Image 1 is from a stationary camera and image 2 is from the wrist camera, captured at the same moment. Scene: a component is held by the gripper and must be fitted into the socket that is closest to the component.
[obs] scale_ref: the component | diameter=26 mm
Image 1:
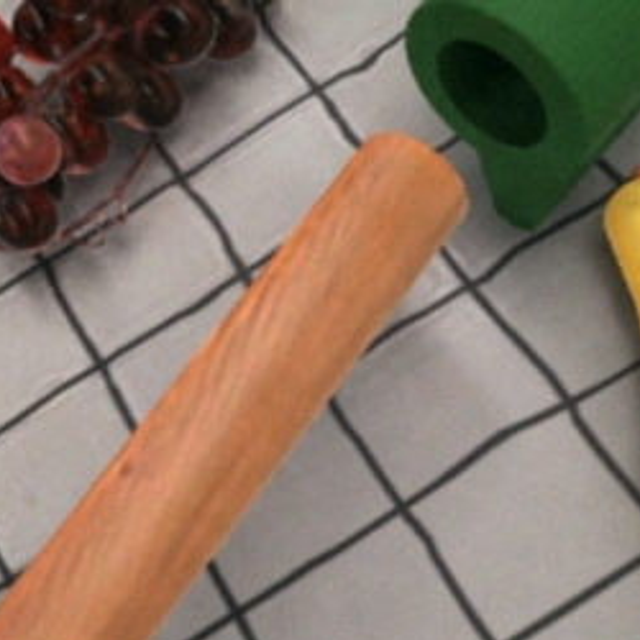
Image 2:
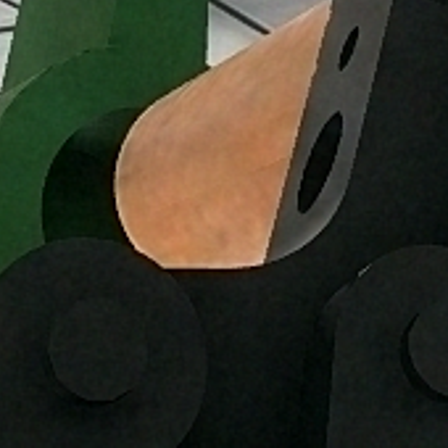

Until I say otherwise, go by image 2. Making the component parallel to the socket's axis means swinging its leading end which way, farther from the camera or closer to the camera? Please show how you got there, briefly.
If it were straight, the component would be seen about 25° from end-on
It's seen about 16° from end-on
Its back end leans 25 - 16 = 9° closer to the camera, so its leading end points farther from the camera
Final answer: Closer

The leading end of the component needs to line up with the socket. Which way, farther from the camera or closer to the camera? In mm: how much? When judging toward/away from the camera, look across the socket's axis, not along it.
Farther, 0.1 mm
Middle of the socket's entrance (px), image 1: (490, 95)
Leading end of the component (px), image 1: (416, 176)
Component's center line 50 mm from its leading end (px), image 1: (277, 357)
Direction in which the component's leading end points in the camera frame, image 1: [0.59, -0.77, 0.26]
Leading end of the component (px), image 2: (210, 184)
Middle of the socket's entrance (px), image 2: (141, 211)
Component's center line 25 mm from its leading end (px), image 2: (262, 162)
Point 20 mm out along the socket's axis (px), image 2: (197, 189)
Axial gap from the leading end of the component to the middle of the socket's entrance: 24.6 mm
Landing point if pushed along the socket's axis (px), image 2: (140, 211)
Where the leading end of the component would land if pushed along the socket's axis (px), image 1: (490, 95)
